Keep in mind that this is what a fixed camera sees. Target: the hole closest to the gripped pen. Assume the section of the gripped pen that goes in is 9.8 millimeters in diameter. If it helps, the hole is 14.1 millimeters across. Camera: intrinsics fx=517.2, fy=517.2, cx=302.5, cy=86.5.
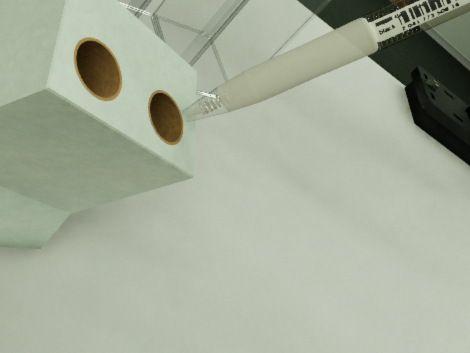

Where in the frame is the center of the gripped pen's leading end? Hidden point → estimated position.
x=184, y=116
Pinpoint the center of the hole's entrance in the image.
x=166, y=117
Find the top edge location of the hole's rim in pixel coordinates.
x=158, y=92
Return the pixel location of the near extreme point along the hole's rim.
x=152, y=121
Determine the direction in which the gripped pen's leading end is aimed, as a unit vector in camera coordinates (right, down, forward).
[-0.91, 0.40, 0.06]
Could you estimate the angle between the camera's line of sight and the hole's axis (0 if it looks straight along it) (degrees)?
58°
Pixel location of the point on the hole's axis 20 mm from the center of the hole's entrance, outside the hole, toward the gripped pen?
x=230, y=95
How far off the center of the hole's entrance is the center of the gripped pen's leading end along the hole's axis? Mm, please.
3 mm
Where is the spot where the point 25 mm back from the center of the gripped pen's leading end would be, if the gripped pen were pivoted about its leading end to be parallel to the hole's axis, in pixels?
x=263, y=90
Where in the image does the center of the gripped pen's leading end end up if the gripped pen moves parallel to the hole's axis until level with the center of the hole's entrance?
x=176, y=119
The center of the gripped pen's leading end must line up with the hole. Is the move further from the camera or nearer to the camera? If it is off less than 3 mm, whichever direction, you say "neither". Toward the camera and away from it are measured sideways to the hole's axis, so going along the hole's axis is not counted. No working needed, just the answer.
Nearer
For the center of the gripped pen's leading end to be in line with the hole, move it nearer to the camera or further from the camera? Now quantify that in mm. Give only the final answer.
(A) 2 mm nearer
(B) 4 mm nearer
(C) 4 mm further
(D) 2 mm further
B
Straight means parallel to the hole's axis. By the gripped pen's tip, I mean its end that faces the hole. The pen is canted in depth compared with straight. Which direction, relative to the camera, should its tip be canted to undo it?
Away from the camera
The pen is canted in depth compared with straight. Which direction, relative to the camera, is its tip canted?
Toward the camera
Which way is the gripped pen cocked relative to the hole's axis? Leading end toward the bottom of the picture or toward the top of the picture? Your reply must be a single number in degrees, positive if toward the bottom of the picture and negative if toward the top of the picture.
5
